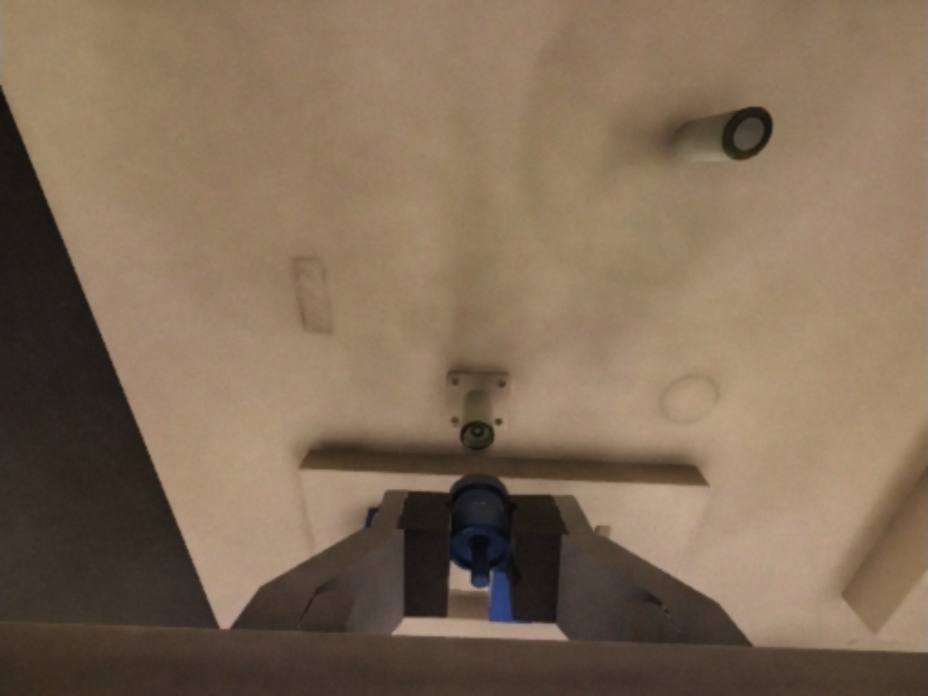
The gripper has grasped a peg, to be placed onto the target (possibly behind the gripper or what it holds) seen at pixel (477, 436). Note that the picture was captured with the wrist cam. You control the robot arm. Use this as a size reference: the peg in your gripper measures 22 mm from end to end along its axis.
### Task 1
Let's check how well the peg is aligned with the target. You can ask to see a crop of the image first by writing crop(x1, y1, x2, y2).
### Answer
crop(350, 410, 590, 650)
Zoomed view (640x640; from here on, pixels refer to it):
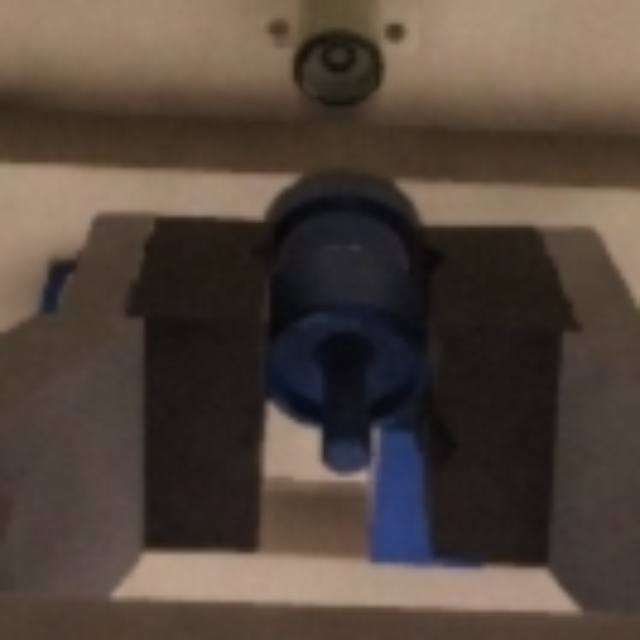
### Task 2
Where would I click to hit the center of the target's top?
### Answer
(338, 72)
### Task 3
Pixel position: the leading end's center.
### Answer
(341, 232)
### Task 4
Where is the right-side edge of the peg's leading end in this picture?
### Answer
(423, 232)
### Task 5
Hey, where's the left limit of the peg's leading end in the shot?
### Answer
(260, 231)
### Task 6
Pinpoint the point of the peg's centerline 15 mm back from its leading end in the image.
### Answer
(345, 373)
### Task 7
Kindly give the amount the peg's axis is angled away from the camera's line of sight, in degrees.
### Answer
42 degrees
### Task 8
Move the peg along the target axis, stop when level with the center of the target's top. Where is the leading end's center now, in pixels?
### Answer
(342, 179)
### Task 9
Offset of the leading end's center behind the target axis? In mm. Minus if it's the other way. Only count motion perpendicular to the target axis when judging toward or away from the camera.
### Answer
13
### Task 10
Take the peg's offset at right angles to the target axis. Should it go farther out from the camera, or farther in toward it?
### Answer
Farther in toward the camera, 13 mm.
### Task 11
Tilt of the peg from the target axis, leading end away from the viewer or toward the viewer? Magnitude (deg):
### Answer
away, 4 degrees
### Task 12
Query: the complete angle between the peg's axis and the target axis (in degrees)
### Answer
4 degrees
